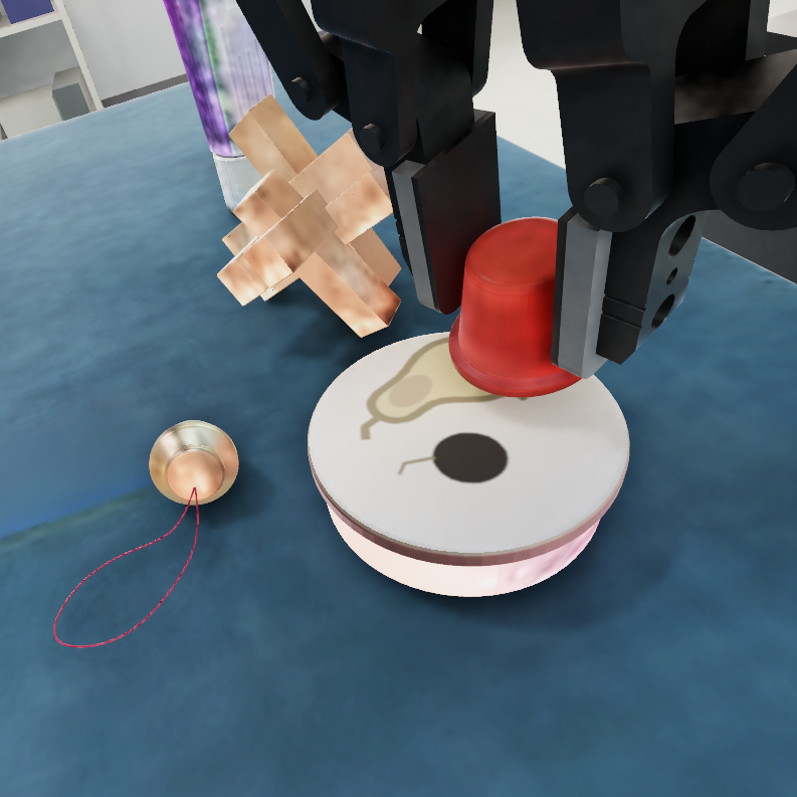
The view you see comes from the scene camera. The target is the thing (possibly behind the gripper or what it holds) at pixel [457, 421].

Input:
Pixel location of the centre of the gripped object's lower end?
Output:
[524, 340]
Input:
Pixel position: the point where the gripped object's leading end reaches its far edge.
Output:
[524, 289]
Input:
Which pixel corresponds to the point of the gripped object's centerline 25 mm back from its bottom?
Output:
[522, 255]
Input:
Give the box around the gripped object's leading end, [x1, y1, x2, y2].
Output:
[449, 289, 606, 398]
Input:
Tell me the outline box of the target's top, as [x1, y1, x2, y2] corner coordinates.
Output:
[307, 329, 630, 552]
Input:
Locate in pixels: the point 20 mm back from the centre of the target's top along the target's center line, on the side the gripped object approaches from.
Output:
[458, 354]
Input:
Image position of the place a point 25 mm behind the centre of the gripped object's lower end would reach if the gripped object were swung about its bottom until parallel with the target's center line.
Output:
[536, 241]
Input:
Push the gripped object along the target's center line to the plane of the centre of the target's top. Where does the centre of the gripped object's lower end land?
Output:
[519, 374]
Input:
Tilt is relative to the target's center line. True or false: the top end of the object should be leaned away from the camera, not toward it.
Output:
True
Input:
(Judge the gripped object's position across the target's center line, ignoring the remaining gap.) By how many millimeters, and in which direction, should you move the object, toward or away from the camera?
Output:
17.4 mm toward the camera
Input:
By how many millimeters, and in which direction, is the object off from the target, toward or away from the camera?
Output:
17.4 mm away from the camera
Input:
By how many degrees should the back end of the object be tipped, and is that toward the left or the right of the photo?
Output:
5.6°, toward the right.
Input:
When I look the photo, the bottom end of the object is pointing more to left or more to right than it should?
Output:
right
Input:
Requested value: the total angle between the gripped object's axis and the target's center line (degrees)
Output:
11.1°
